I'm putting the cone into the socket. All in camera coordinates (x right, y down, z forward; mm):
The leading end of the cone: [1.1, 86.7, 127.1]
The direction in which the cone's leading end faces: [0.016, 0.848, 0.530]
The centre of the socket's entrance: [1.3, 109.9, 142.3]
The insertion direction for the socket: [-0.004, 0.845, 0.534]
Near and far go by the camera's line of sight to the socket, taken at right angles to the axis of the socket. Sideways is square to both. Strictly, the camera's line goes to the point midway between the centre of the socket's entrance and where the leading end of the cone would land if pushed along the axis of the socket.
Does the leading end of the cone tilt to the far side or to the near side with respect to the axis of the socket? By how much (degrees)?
Near side, 0.3 deg
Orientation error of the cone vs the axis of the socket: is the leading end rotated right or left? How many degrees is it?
Right, 1.2 deg
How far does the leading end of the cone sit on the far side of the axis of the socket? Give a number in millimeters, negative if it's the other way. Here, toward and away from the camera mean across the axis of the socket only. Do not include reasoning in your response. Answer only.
-0.5
